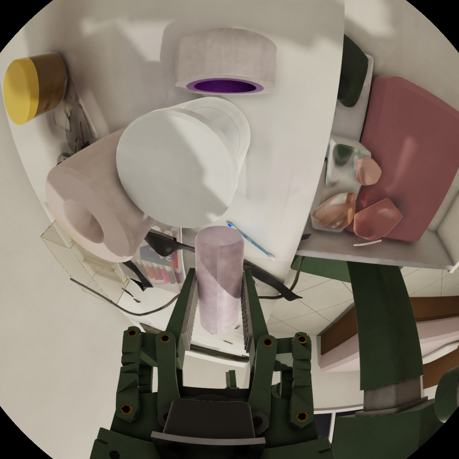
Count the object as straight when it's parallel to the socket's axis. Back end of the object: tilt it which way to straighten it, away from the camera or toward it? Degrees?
Away from the camera, 4°
